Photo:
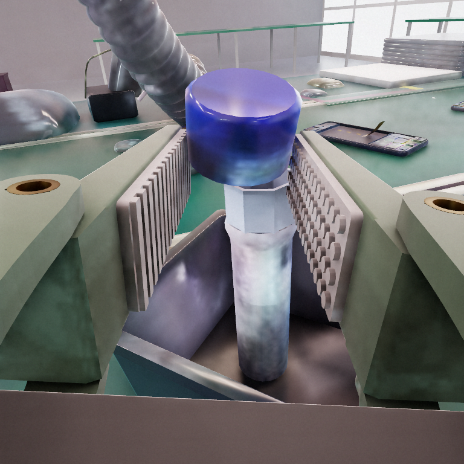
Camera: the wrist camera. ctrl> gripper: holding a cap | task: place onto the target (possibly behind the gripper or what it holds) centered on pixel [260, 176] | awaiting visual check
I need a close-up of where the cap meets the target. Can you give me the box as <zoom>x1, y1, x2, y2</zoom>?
<zoom>50, 50, 320, 320</zoom>
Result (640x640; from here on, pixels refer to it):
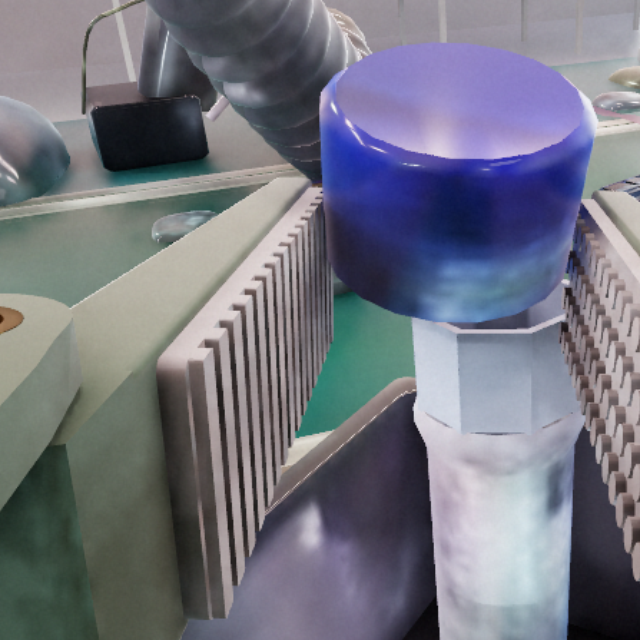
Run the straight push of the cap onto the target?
No. Tilt the cap's back end 7° left and 16° away from the camera, pivoting on its lower end. Move the cap 7.4 mm right and 13.2 mm away from the camera. Then guide it straight on.
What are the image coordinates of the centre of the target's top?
[497, 298]
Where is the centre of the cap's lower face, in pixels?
[447, 244]
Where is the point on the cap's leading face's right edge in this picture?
[568, 251]
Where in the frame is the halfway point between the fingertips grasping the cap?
[447, 272]
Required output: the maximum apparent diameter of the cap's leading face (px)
243 px
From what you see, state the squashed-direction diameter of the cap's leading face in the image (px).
142 px
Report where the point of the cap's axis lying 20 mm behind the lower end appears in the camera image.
[458, 108]
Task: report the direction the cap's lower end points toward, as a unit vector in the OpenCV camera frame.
[-0.06, 0.68, 0.73]
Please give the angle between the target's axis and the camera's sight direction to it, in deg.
68°
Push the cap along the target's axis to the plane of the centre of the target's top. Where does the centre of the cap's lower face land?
[451, 334]
